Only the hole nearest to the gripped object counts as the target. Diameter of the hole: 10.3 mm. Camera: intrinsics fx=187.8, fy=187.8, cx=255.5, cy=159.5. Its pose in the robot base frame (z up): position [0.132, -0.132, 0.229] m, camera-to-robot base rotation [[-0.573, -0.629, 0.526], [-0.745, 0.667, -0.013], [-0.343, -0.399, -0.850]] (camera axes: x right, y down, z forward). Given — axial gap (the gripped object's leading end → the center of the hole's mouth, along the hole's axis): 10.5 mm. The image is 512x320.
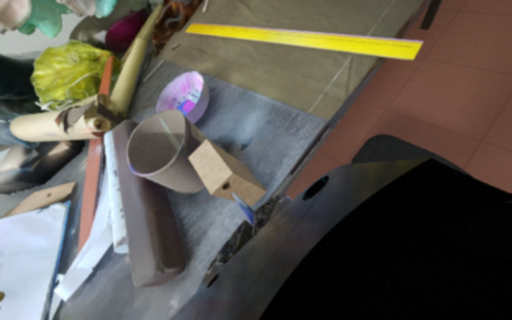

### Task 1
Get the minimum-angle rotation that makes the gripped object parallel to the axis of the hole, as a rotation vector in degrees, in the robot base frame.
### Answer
[0, 7, -3]
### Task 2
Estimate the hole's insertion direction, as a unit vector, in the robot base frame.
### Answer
[1.00, 0.00, 0.00]
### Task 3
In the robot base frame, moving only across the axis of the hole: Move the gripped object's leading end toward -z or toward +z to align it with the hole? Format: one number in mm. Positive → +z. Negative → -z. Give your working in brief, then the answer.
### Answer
Move to the right ≈ -0.4 mm, along [0.00, -0.98, -0.22]
Move further from the camera ≈ 3.0 mm, along [0.00, 0.22, -0.98]
z: -0.4 × -0.22 + 3.0 × -0.98 = -2.9 mm
So: -2.9
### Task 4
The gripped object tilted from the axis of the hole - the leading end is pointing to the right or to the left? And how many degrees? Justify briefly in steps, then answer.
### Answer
Leading end at (232,192)
20 mm back along its center line: (246,209)
If it were straight, that would be at (244,209)
The difference has a component of 1.7 px to the right
At about 1.21 px/mm, that's 1.7 / 1.21 = 1.4 mm
Its rear end leans asin(1.4 / 20) = 4° that way, so its leading end points to the left
So: 4° left
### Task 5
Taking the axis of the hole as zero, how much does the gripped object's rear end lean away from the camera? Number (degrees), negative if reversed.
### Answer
6
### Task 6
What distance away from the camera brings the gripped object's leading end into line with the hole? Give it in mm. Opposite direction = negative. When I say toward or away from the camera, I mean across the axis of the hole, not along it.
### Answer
3.0
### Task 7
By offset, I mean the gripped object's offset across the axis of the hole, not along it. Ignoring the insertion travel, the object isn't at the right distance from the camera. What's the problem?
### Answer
It's too close to the camera.
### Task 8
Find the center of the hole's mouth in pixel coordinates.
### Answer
(227,185)
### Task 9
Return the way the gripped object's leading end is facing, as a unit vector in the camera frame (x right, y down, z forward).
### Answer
[-0.64, -0.64, 0.42]
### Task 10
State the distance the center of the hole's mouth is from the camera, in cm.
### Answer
18.0 cm
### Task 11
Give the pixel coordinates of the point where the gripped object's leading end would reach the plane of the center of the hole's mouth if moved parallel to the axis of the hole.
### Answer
(226,184)
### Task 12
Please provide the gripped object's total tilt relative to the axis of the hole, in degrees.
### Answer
8
